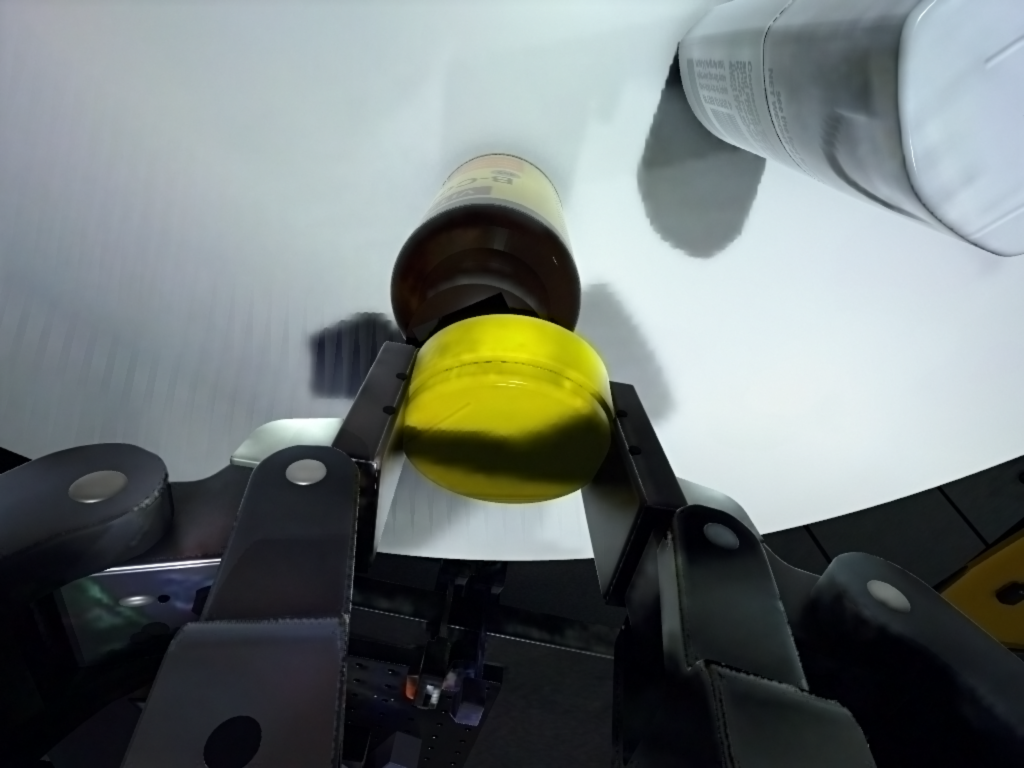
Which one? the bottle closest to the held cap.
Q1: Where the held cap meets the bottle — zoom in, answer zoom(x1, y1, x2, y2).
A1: zoom(350, 200, 700, 550)
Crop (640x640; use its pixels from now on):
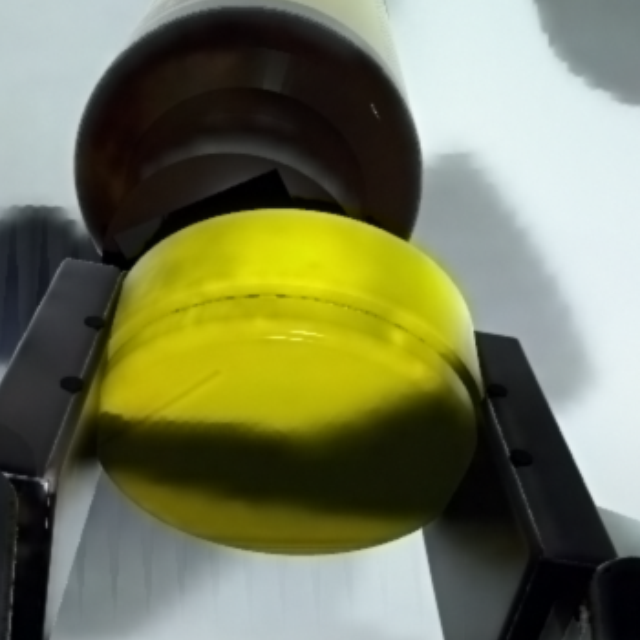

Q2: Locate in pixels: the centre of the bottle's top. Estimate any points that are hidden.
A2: (233, 277)

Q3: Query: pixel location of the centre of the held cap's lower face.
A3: (292, 349)

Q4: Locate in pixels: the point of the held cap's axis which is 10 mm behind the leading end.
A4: (284, 421)

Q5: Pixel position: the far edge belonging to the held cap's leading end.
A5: (277, 453)

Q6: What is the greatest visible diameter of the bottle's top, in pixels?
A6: 268

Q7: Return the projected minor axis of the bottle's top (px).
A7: 231

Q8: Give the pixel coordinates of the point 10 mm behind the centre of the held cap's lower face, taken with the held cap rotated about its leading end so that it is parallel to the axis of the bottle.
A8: (289, 404)

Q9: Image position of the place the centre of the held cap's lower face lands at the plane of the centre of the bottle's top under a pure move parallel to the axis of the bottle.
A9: (294, 301)

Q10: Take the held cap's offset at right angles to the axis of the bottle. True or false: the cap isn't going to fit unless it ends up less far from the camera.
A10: True

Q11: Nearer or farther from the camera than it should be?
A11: farther

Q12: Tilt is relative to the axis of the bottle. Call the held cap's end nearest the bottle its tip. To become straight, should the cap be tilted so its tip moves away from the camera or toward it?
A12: It should be tilted so its tip moves away from the camera.

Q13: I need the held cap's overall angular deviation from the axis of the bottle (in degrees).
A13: 14
